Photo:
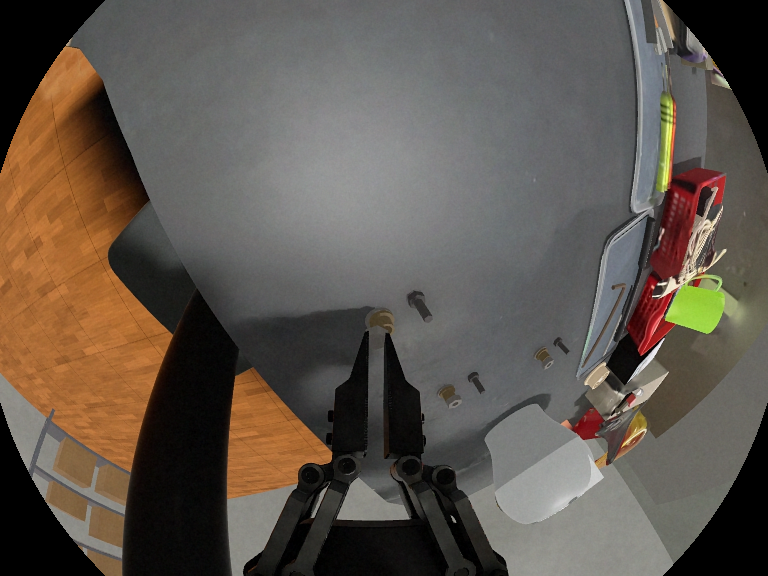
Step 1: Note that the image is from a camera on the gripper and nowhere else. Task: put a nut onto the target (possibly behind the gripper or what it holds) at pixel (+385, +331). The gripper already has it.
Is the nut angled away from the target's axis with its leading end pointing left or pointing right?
Right
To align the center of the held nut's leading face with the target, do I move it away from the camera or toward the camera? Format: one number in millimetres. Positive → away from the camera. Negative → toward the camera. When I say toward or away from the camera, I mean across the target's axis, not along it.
3.3
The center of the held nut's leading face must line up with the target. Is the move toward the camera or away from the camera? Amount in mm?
3.3 mm away
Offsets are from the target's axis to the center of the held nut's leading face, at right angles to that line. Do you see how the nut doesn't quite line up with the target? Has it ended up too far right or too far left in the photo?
It's ended up too far left.
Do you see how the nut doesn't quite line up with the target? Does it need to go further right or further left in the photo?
It needs to go further right.
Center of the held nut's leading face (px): (376, 334)
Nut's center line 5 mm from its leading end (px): (376, 341)
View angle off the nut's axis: 47.8°
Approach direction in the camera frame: [-0.27, -0.53, 0.80]
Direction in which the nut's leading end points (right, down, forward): [-0.03, -0.62, 0.79]
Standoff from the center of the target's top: 2.9 mm
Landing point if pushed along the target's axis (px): (375, 330)
